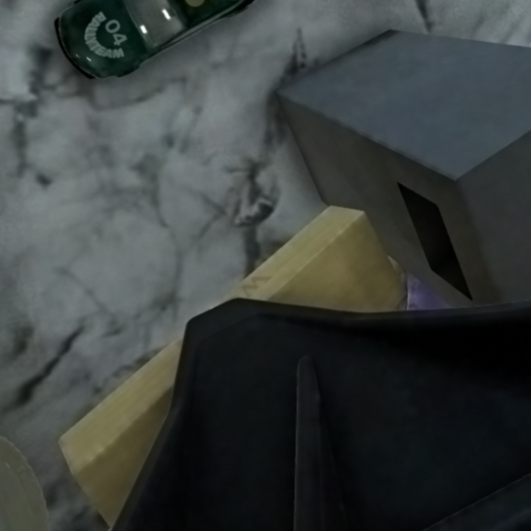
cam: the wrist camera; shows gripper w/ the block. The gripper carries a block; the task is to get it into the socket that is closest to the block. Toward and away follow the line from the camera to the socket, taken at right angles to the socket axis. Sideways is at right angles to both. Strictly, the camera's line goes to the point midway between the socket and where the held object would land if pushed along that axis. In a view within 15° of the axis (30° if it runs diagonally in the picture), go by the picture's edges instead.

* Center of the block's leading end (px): (368, 247)
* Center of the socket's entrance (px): (433, 240)
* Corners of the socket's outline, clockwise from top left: (396, 181), (437, 205), (473, 302), (431, 269)
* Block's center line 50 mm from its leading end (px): (207, 403)
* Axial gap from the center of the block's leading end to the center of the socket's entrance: 13.3 mm
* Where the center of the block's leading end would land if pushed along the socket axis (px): (410, 220)
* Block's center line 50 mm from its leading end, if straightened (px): (186, 369)
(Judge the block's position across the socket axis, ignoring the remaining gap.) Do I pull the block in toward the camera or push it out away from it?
Pull it in toward the camera, 6.9 mm.
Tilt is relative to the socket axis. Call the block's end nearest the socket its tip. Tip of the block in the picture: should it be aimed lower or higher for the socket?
lower
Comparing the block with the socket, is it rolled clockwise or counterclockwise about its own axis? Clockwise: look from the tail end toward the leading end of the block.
Counterclockwise
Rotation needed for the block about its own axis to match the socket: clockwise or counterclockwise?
Clockwise
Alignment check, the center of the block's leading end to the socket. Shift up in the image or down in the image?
Down
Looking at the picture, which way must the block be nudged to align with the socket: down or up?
Down
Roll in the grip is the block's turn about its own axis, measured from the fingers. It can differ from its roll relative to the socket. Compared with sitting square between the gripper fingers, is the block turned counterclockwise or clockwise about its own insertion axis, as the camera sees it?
Counterclockwise
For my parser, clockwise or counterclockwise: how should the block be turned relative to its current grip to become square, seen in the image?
clockwise
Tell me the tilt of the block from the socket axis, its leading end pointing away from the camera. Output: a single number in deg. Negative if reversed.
11
